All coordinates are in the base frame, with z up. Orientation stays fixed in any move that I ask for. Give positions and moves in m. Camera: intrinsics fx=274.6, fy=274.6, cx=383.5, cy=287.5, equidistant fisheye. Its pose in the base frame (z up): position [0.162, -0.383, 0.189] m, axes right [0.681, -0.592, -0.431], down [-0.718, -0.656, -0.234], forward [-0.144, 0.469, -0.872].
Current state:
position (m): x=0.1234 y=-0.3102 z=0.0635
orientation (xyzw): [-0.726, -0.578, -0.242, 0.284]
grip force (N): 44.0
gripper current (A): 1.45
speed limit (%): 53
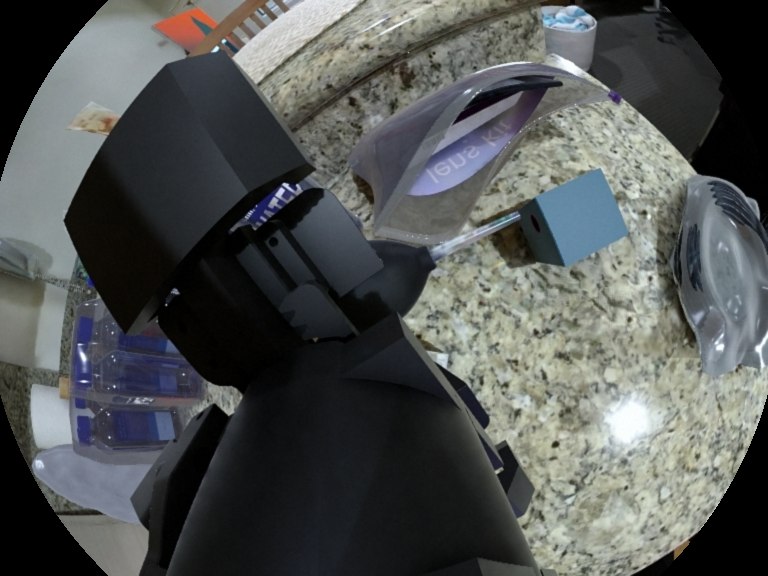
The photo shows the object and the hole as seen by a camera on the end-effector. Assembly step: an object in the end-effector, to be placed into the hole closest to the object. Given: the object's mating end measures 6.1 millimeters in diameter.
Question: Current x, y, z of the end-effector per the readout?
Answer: x=0.1234 y=-0.3102 z=0.0635

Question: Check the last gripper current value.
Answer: 1.45 A
